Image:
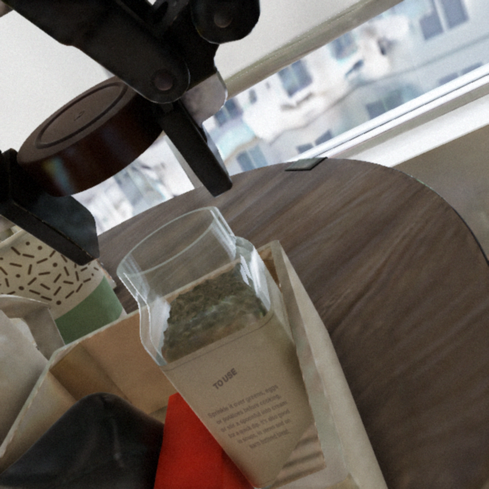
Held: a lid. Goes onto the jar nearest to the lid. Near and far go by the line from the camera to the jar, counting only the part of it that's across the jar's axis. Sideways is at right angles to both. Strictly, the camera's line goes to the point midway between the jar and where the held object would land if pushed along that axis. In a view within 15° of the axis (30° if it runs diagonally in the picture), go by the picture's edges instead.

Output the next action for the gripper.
Tilt the lid's top 3.9 degrees right and 15.6 degrees to the far side, pivoting on its leading end. Shift the lid 5.1 mm to the near side. Then guide it straight on.

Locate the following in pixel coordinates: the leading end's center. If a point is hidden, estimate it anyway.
(107, 147)

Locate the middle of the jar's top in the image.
(167, 240)

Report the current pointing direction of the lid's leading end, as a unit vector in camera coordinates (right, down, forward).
[0.42, 0.67, 0.61]

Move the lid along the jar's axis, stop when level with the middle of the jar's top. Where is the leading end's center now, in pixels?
(166, 236)

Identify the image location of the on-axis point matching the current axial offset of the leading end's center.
(106, 148)
